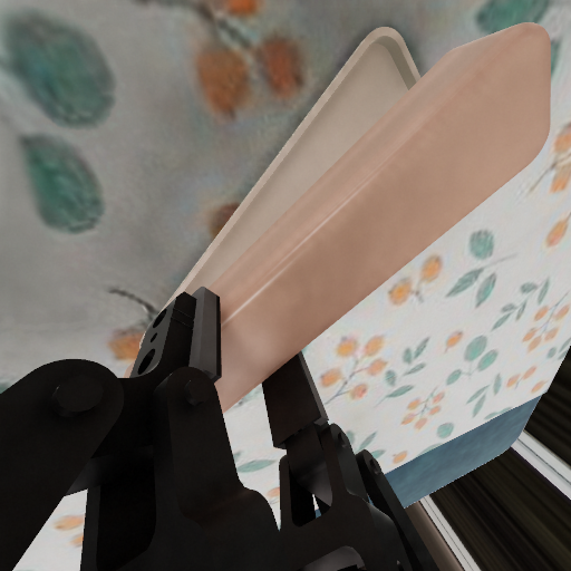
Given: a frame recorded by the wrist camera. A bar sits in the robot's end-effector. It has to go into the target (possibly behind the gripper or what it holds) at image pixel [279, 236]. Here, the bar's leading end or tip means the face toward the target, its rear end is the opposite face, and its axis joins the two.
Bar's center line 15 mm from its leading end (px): (301, 287)
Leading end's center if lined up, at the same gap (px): (294, 248)
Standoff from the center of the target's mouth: 24 mm
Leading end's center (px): (291, 270)
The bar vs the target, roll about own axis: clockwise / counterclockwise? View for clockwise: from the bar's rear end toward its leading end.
Clockwise
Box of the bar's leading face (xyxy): [125, 47, 483, 398]
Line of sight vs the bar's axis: 33°
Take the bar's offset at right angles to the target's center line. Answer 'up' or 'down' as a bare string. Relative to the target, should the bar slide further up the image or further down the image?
up
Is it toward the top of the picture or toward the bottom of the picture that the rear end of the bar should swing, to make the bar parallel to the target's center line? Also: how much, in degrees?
Up, 7°
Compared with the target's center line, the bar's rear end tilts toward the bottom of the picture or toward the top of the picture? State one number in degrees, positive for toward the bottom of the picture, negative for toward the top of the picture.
7
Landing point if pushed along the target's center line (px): (277, 254)
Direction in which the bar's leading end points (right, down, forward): [-0.26, -0.52, 0.81]
